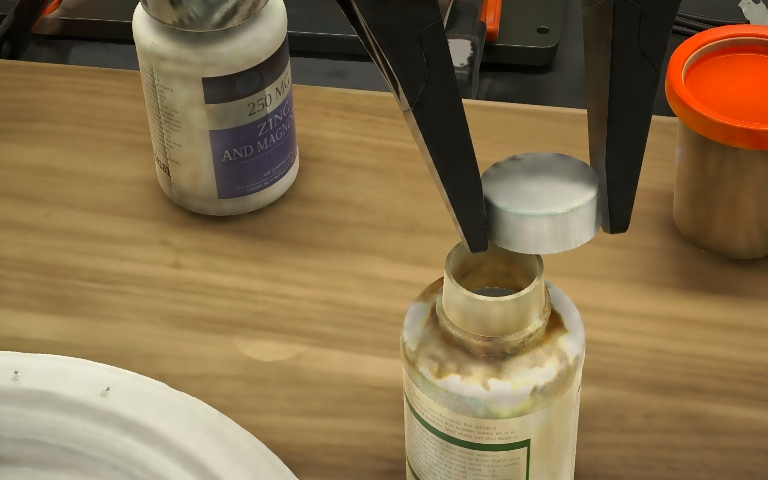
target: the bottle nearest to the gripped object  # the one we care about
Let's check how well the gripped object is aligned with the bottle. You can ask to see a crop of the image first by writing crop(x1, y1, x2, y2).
crop(410, 130, 680, 400)
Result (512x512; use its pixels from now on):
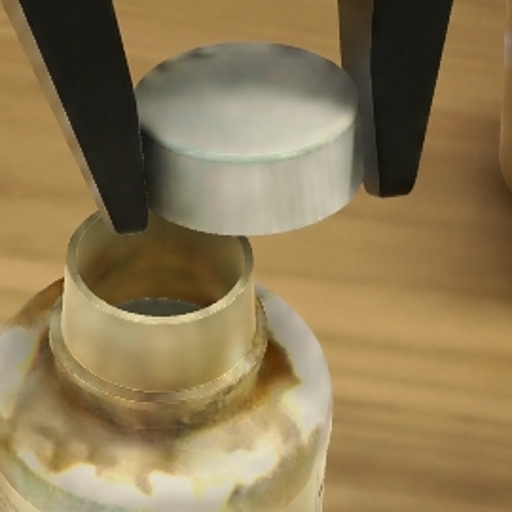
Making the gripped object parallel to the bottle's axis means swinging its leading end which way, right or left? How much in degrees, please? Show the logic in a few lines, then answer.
Leading end at (246, 174)
10 mm back along its center line: (245, 101)
If it were straight, that would be at (249, 109)
The difference has a component of 4.4 px left
At about 8.74 px/mm, that's 4.4 / 8.74 = 0.5 mm
Its upper end leans asin(0.5 / 10) = 3° that way, so its leading end points right
Answer: 3° left
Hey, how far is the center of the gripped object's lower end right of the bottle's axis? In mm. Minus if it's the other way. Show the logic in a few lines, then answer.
Leading end at (246, 174), bottle at (159, 256)
Gap along the axis ≈ 3.7 mm
Pushed straight on, it lands at (245, 197)
Its miss has a component of 83.3 px right
Scale that way ≈ 8.61 px/mm
Offset = 83.3 / 8.61 = 9.7 mm
Answer: 9.7
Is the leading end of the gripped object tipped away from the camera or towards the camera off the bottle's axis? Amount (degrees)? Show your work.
Leading end at (246, 174)
10 mm back along its center line: (245, 101)
If it were straight, that would be at (249, 109)
The difference has a component of 9.2 px away from the camera
At about 5.7 px/mm, that's 9.2 / 5.7 = 1.6 mm
Its upper end leans asin(1.6 / 10) = 9° that way, so its leading end points towards the camera
Answer: 9° towards
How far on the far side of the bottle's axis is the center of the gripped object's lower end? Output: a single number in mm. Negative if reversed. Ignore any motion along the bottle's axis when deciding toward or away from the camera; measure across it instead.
10.6
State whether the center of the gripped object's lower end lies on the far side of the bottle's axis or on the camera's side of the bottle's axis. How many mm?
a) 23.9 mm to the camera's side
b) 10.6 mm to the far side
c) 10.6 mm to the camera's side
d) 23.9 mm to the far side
b
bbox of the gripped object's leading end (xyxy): [129, 113, 363, 239]
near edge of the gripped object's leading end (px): (244, 240)
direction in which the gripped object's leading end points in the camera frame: [0.07, 0.83, 0.55]
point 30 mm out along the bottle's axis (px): (164, 57)
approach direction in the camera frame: [0.03, 0.73, 0.68]
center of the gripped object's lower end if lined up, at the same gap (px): (160, 233)
